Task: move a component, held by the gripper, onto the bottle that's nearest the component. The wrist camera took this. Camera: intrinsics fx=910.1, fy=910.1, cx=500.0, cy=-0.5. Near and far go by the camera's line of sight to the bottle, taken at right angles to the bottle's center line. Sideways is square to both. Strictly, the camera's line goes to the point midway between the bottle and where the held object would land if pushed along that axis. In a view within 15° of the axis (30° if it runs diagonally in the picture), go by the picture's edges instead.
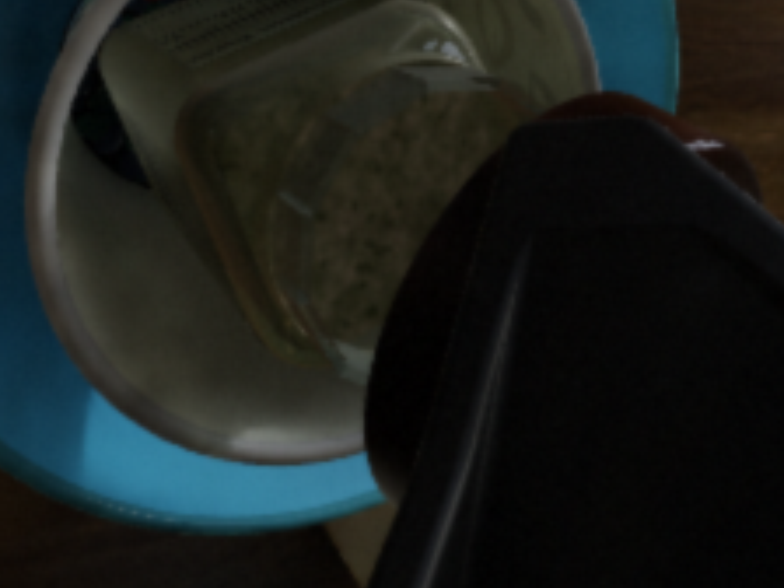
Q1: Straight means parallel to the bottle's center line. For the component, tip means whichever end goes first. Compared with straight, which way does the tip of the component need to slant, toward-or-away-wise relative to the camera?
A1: Away from the camera
